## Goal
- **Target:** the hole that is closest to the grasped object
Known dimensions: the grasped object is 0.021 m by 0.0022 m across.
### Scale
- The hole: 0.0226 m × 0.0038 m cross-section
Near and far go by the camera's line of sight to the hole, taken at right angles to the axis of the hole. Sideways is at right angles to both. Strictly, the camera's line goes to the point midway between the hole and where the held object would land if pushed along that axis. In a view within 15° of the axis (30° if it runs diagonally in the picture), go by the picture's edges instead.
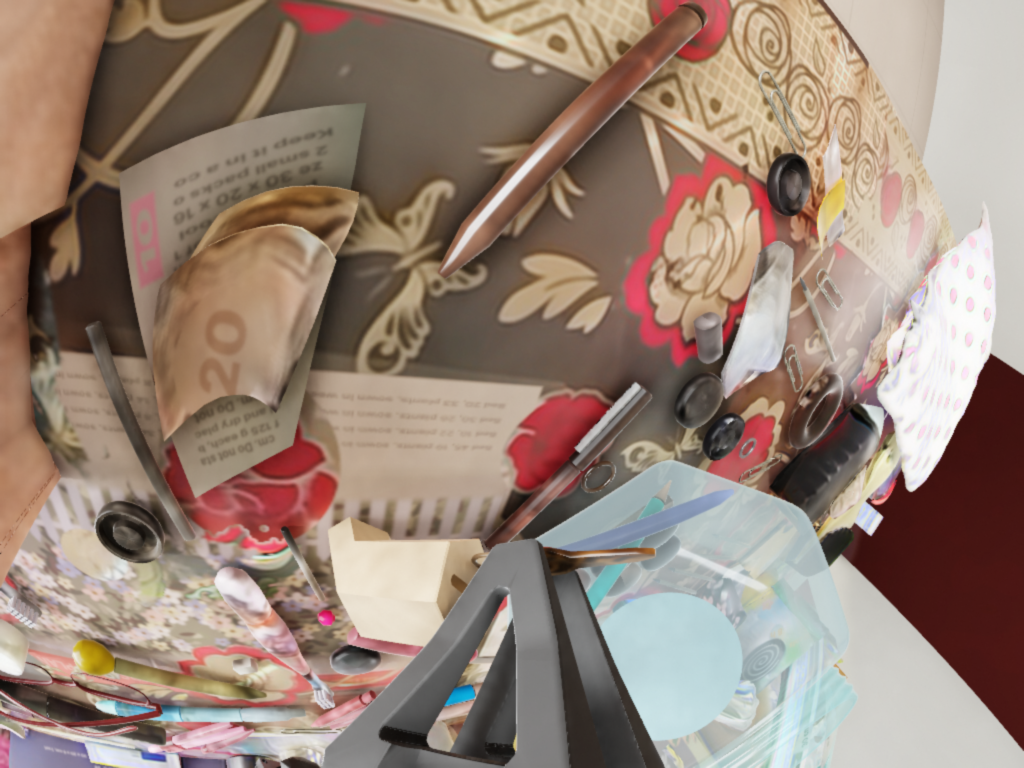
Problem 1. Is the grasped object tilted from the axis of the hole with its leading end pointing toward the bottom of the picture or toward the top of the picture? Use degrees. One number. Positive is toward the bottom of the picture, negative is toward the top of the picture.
0
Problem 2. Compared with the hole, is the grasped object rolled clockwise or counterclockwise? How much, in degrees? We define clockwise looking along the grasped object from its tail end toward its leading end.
counterclockwise, 2 degrees
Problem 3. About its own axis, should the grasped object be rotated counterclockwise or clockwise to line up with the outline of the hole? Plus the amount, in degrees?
clockwise, 2 degrees
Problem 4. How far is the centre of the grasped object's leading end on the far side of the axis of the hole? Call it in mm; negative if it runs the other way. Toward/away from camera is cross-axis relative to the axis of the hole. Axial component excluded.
2.6
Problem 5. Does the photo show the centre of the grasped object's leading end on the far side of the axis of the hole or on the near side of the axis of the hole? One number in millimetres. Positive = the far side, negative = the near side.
2.6
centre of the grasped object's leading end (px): (473, 563)
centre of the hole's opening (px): (469, 592)
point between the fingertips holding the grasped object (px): (537, 558)
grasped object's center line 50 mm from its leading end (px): (636, 554)
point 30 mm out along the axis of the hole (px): (564, 591)
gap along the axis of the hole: 0.3 mm
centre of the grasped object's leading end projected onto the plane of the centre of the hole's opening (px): (473, 563)
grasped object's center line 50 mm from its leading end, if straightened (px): (636, 555)
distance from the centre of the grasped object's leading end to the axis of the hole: 9.3 mm
